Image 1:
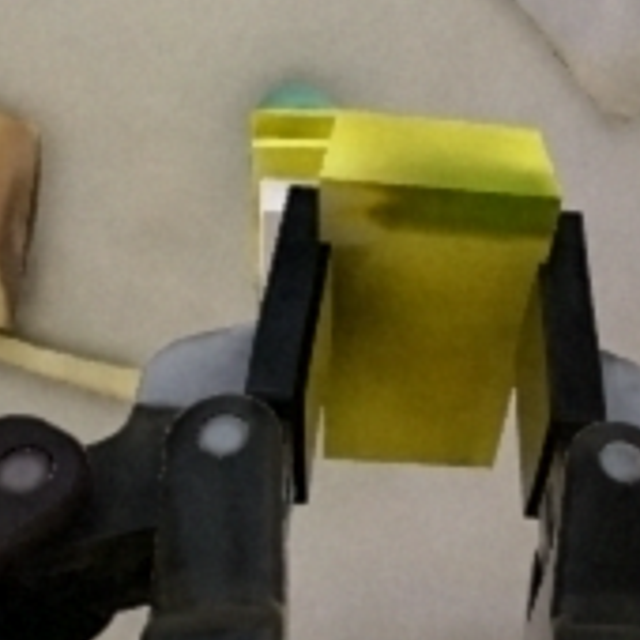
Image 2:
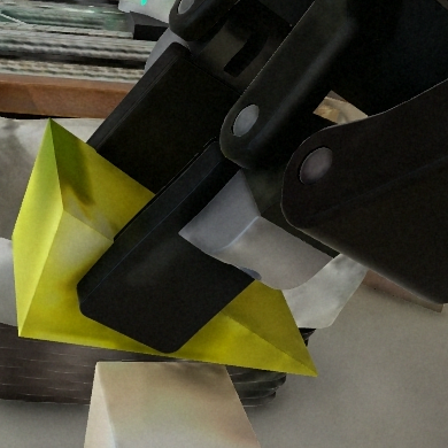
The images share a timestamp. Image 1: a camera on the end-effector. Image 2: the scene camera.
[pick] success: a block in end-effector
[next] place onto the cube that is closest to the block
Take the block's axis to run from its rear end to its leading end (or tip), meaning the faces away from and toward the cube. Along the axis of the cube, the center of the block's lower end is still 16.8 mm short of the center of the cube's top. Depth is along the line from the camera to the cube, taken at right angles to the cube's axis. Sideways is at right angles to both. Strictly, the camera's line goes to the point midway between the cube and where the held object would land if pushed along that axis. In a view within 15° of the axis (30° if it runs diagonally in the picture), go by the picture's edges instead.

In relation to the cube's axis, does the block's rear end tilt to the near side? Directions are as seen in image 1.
No

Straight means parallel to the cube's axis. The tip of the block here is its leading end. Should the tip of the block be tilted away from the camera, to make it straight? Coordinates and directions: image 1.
Yes

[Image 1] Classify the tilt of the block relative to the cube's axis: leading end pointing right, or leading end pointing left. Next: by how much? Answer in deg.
Right, 12°
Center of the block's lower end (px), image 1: [422, 304]
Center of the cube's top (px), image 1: [344, 293]
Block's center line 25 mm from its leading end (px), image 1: [422, 386]
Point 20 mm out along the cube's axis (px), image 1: [356, 331]
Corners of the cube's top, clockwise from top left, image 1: [260, 208], [433, 215], [422, 371], [256, 371]
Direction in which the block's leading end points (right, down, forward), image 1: [-0.06, -0.44, 0.90]
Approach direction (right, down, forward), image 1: [-0.23, -0.30, 0.93]
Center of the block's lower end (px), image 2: [160, 304]
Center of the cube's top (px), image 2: [176, 404]
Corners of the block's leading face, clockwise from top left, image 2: [11, 235], [273, 278], [316, 377], [18, 337]
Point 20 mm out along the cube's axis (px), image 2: [192, 322]
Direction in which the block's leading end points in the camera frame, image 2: [-0.27, 0.79, 0.55]
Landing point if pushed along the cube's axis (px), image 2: [148, 371]
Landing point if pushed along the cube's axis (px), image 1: [406, 275]

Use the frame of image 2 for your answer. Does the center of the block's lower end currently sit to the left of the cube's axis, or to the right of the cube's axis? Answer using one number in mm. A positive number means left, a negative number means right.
6.9

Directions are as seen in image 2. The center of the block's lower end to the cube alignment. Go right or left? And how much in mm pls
Right, 6.9 mm
